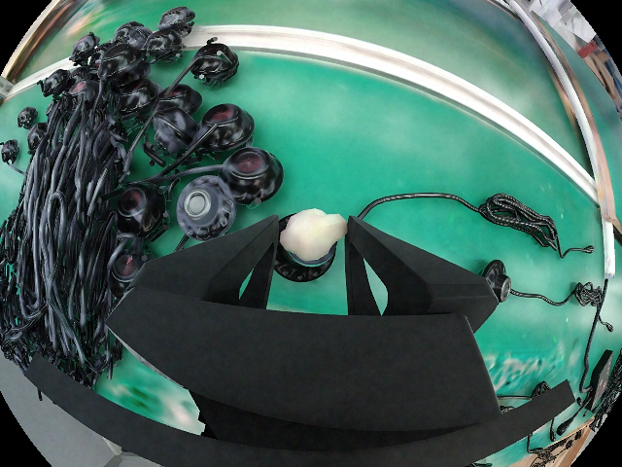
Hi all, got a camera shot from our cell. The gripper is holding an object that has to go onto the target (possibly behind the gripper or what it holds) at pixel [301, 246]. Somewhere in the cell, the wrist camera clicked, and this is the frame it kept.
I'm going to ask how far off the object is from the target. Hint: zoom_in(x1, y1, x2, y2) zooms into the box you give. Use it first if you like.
zoom_in(270, 190, 370, 290)
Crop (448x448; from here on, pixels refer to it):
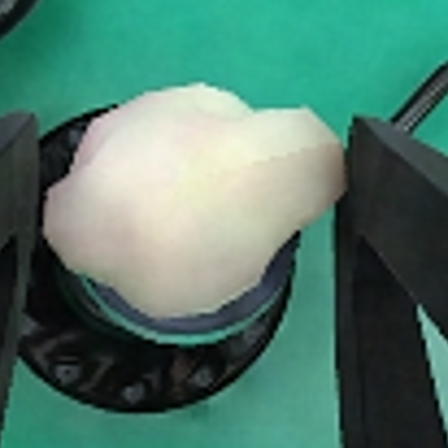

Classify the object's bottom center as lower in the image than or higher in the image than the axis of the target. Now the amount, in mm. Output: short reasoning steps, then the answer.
Bottom at [184, 233], target at [138, 252]
Gap along the axis ≈ 8.2 mm
Pushed straight on, it lands at [181, 238]
Its miss has a component of 14.2 px toward the top of the picture
Scale that way ≈ 8.43 px/mm
Offset = 14.2 / 8.43 = 1.7 mm
=> higher, 1.7 mm

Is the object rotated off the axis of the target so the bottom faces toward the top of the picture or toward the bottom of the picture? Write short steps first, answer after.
Bottom at [184, 233]
10 mm back along its center line: [187, 208]
If it were straight, that would be at [187, 226]
The difference has a component of 17.9 px toward the top of the picture
At about 9.79 px/mm, that's 17.9 / 9.79 = 1.8 mm
Its rear end leans asin(1.8 / 10) = 10° that way, so its bottom points toward the bottom of the picture
=> down
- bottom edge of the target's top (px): [138, 331]
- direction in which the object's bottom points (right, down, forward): [-0.03, 0.29, 0.96]
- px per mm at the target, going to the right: 8.5
